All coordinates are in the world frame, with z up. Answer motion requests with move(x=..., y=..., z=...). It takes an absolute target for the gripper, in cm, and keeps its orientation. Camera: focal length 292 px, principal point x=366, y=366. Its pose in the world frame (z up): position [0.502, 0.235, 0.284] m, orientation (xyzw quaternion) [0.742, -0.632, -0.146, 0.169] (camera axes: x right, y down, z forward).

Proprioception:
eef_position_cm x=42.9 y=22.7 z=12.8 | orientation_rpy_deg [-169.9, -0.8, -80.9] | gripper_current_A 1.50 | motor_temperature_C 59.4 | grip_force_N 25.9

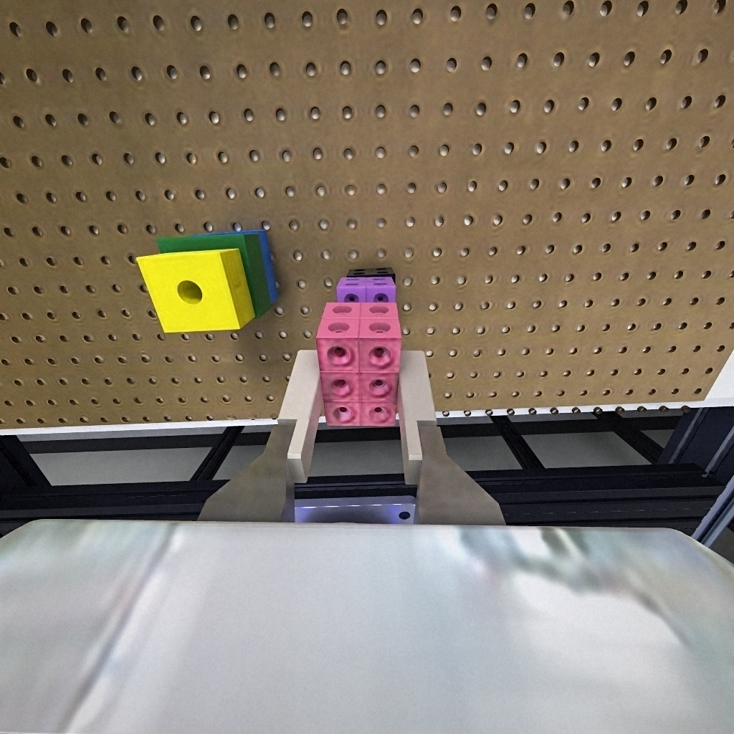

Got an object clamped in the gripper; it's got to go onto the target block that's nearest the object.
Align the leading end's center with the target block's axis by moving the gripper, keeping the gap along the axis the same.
move(x=43.2, y=22.5, z=12.8)
